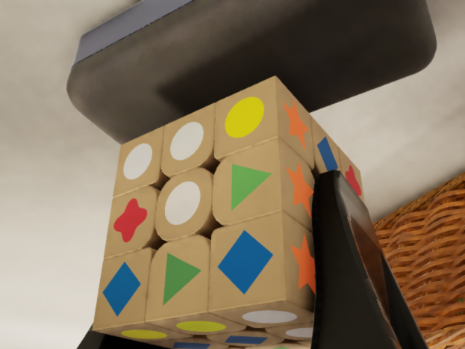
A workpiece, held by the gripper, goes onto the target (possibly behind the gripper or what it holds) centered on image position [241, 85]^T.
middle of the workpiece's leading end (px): [244, 157]
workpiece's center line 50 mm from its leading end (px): [243, 316]
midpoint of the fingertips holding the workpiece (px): [249, 223]
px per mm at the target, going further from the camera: 2.2
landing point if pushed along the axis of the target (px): [242, 112]
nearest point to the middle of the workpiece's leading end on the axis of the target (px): [243, 133]
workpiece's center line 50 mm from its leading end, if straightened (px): [252, 314]
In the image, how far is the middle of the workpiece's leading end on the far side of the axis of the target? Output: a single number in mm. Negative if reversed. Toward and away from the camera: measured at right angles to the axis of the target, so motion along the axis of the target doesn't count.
13
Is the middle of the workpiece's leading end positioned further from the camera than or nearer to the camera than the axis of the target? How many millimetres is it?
further, 13 mm
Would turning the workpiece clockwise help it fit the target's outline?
Yes.
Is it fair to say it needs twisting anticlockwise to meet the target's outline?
No
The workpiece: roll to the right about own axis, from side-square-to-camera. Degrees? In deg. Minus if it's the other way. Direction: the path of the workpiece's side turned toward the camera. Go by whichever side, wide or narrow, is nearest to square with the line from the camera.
-33.8
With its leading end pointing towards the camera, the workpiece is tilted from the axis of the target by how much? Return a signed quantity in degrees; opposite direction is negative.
2.2
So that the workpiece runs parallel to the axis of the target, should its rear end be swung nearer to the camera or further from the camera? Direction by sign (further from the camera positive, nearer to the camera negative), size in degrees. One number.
-2.2
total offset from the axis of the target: 13 mm
